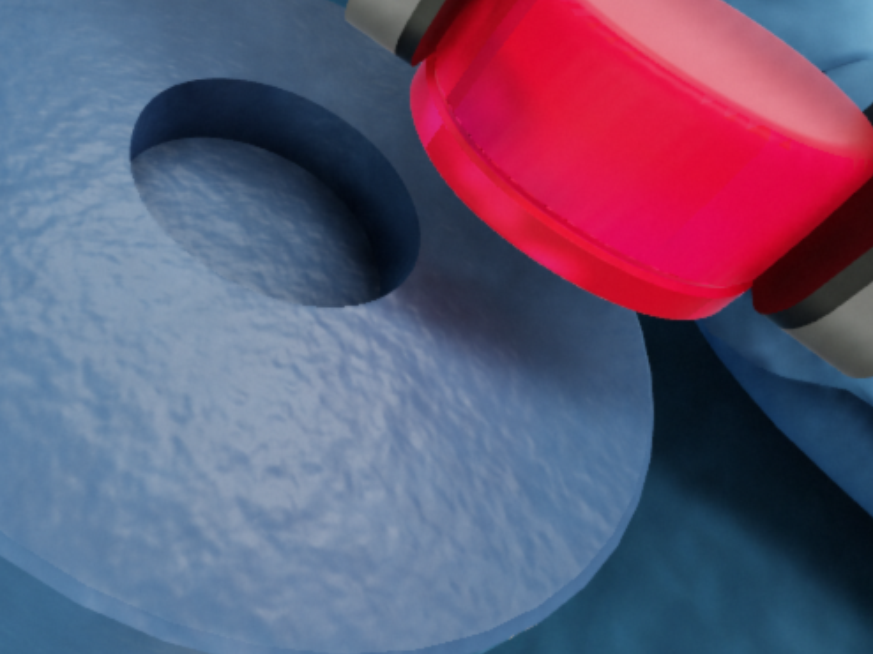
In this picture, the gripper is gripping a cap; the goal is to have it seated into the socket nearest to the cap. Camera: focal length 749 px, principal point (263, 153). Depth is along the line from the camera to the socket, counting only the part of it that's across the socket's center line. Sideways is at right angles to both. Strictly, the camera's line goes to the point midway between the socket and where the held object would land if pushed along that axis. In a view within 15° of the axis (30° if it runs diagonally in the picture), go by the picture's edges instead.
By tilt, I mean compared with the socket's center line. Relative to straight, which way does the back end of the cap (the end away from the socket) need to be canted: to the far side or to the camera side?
Camera side
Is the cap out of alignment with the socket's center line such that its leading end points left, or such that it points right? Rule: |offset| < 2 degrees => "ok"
ok
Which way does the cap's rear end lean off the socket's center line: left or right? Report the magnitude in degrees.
1.1 degrees right
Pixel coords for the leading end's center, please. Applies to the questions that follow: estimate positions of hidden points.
(565, 173)
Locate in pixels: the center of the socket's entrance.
(281, 178)
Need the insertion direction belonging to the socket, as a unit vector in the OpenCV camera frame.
[-0.35, 0.70, 0.62]
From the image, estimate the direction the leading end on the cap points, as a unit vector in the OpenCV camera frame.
[-0.39, 0.71, 0.58]
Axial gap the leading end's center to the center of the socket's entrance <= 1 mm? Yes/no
no
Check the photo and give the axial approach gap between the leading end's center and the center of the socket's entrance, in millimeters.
17.5
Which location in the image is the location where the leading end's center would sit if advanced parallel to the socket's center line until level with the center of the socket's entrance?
(463, 290)
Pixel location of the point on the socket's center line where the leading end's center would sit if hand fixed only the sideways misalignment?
(350, 47)
